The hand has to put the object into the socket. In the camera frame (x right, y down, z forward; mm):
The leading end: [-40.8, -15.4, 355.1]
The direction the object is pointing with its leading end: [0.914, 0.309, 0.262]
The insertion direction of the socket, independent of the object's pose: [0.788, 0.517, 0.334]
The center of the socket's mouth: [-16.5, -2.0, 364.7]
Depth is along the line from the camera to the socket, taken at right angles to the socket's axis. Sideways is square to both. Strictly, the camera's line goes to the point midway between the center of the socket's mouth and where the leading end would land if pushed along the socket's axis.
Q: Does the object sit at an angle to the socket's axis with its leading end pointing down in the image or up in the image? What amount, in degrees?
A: Up, 14.0 deg
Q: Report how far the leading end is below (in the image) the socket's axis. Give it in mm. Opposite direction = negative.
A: +2.1
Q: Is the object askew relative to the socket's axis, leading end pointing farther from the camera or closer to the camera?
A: Closer
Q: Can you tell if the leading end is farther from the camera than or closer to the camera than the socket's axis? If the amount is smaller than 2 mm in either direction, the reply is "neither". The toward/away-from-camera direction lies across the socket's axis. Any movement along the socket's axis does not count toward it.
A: neither
